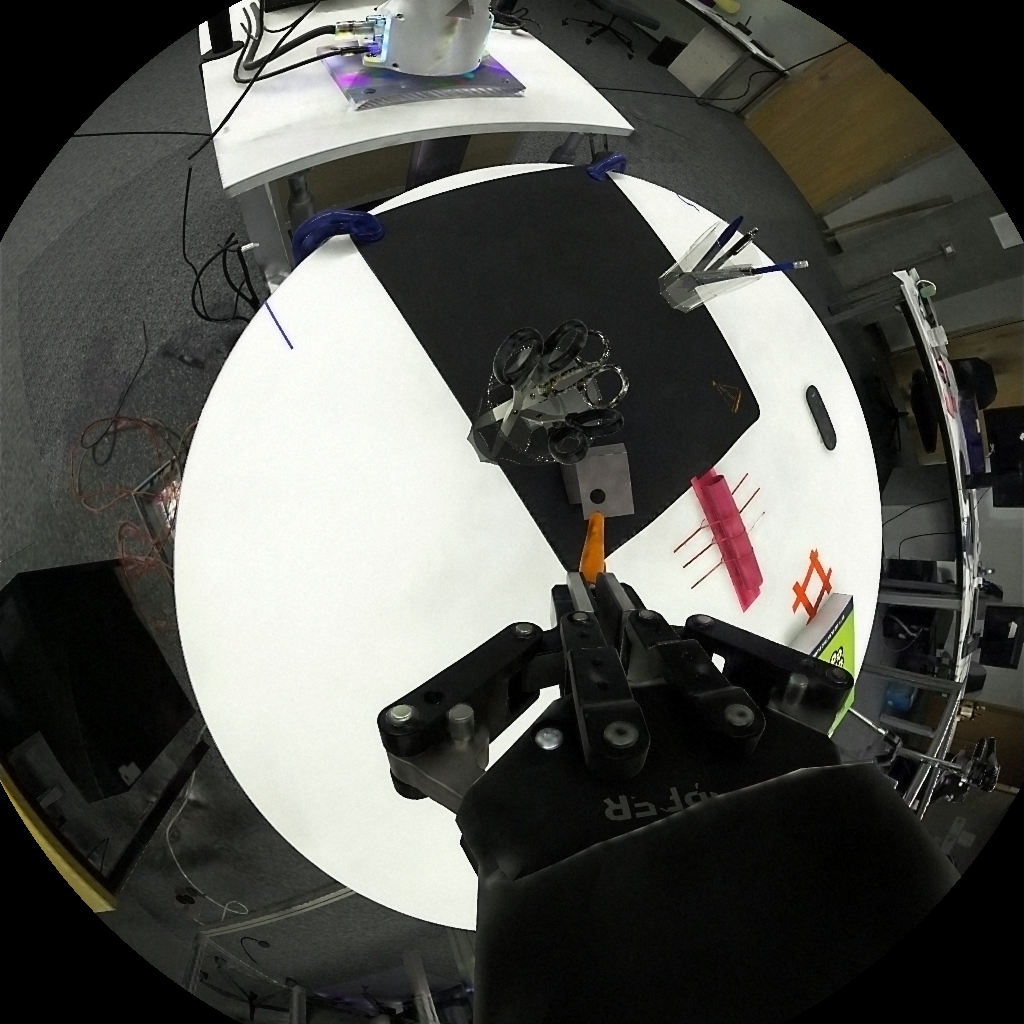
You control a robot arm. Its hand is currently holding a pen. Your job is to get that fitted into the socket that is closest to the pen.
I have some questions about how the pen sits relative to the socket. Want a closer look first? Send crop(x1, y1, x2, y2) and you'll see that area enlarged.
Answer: crop(530, 470, 630, 570)
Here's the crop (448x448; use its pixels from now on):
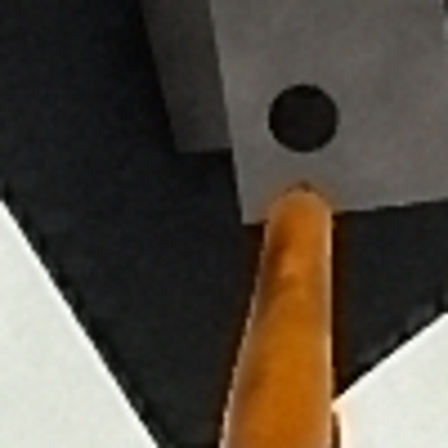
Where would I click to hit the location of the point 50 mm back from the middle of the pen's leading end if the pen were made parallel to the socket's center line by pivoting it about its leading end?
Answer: [296, 297]
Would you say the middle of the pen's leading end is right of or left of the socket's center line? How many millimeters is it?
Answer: Right, 0.6 mm
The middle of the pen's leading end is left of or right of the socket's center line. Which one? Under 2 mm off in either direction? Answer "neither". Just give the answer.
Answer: neither
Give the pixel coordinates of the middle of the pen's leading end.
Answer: [303, 186]
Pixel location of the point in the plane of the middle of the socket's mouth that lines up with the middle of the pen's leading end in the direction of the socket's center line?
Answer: [304, 165]
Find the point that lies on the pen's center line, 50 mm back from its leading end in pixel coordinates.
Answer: [293, 294]
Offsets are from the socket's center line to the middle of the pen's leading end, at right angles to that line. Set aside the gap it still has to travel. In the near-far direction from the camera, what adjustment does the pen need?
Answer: Move it nearer the camera.
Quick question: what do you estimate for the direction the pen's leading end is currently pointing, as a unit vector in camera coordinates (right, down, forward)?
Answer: [0.23, -0.29, 0.93]
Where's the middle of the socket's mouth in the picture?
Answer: [303, 119]
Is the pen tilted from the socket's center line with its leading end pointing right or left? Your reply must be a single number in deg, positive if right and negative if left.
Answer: 0
